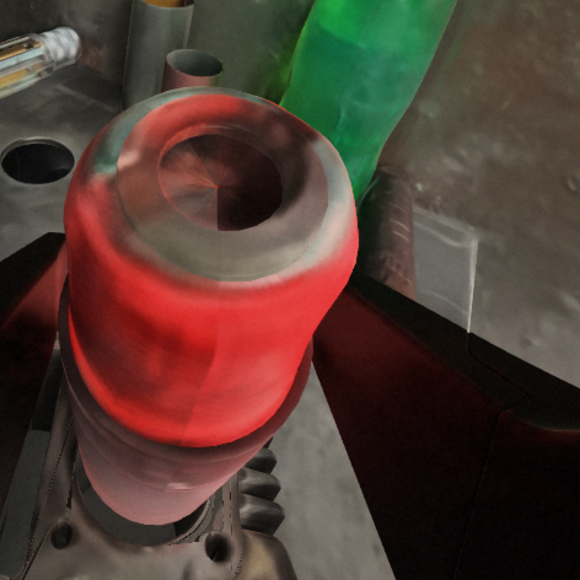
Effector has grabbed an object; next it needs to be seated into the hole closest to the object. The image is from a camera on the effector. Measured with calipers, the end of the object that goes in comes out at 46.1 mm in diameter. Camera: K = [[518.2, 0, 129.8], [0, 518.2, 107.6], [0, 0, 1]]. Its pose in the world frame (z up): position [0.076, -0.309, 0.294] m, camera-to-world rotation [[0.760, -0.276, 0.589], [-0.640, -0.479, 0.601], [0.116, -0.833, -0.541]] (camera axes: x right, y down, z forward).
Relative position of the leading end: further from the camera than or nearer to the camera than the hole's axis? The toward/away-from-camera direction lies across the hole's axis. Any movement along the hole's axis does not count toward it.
nearer
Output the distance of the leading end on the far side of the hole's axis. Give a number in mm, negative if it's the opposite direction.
-4.9
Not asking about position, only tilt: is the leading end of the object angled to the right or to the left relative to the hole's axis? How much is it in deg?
0°
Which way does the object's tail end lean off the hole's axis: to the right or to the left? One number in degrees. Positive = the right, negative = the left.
0
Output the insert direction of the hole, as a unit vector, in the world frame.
[0.00, 0.00, -1.00]
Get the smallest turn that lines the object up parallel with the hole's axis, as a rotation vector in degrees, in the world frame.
[-7, 12, 0]
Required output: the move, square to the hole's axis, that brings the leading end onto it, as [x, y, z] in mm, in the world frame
[4.2, 2.6, 0.0]
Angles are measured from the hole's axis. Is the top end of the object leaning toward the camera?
Yes
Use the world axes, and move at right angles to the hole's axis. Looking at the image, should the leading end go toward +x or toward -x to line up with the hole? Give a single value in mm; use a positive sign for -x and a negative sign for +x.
-4.2
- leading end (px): x=151, y=432
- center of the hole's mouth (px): x=143, y=461
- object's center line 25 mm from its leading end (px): x=157, y=412
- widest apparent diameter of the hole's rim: 151 px
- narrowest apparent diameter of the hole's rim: 131 px
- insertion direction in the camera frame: [-0.12, 0.83, 0.54]
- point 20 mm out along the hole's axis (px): x=151, y=434
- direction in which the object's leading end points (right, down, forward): [-0.03, 0.69, 0.72]
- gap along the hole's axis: 31.1 mm
